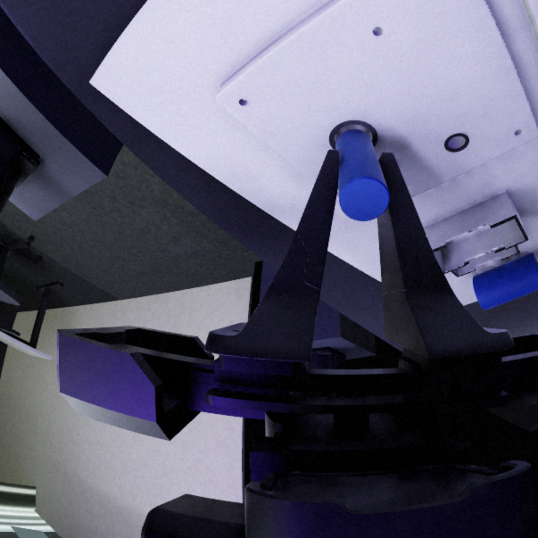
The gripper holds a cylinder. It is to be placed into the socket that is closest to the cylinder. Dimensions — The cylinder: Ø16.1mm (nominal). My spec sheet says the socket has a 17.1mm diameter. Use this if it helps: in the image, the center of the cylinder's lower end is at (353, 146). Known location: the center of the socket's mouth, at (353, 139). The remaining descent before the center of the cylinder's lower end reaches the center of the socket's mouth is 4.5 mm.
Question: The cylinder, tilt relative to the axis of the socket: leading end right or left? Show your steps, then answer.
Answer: Leading end at (353, 146)
30 mm back along its center line: (359, 174)
If it were straight, that would be at (357, 200)
The difference has a component of 3.5 px right
At about 2.69 px/mm, that's 3.5 / 2.69 = 1.3 mm
Its rear end leans asin(1.3 / 30) = 2° that way, so its leading end points left
Answer: left

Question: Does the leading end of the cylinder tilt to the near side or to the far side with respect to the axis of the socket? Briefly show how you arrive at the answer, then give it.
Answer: If it were straight, the cylinder would be seen about 44° from end-on
It's seen about 21° from end-on
Its rear end leans 44 - 21 = 23° to the near side, so its leading end points to the far side
Answer: far side

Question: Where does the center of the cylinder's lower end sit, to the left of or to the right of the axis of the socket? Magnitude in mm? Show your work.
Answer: Leading end at (353, 146), socket at (353, 139)
Gap along the axis ≈ 4.5 mm
Pushed straight in, it lands at (353, 139)
Its miss has a component of 0.0 px right
Scale that way ≈ 2.23 px/mm
Offset = 0.0 / 2.23 = 0.0 mm
Answer: 0.0 mm

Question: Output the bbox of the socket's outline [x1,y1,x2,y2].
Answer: [334, 124, 372, 152]

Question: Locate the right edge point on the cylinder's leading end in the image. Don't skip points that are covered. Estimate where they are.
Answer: (372, 144)

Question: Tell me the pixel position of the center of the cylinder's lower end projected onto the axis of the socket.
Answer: (353, 145)
